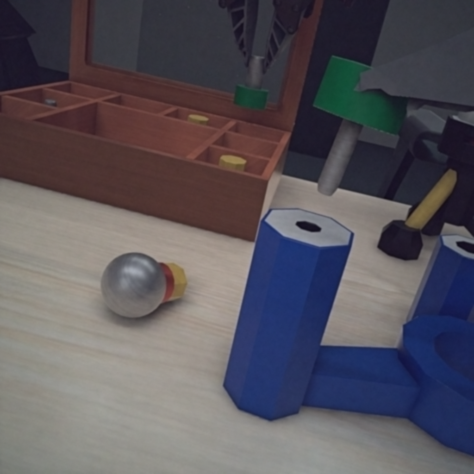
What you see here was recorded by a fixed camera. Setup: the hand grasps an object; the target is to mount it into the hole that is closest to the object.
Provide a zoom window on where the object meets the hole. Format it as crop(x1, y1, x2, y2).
crop(200, 120, 380, 300)
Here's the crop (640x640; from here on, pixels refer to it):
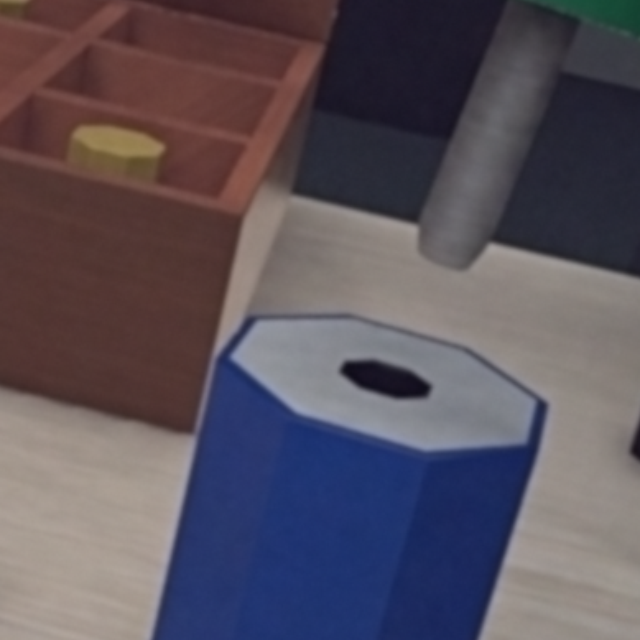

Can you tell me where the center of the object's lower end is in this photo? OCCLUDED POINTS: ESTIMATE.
x=441, y=261

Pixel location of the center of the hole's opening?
x=385, y=378

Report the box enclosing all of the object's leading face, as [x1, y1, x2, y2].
[412, 249, 471, 274]

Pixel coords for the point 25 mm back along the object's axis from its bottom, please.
x=537, y=30

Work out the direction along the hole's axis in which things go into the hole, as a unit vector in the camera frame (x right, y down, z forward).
[-0.19, 0.89, 0.41]

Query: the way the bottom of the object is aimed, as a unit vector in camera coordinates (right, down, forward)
[-0.32, 0.89, 0.32]

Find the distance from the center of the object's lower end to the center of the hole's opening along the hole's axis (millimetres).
16.6 mm

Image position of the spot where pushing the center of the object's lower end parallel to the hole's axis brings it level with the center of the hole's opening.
x=401, y=404

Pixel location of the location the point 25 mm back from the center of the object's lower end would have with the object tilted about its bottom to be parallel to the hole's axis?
x=508, y=24

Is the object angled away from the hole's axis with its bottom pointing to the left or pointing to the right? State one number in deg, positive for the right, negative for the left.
-6.7

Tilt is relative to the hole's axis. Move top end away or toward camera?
toward

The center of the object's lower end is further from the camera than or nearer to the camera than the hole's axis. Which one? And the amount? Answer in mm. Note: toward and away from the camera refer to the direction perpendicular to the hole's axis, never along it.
Nearer, 6.3 mm

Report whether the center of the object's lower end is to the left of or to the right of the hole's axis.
Right
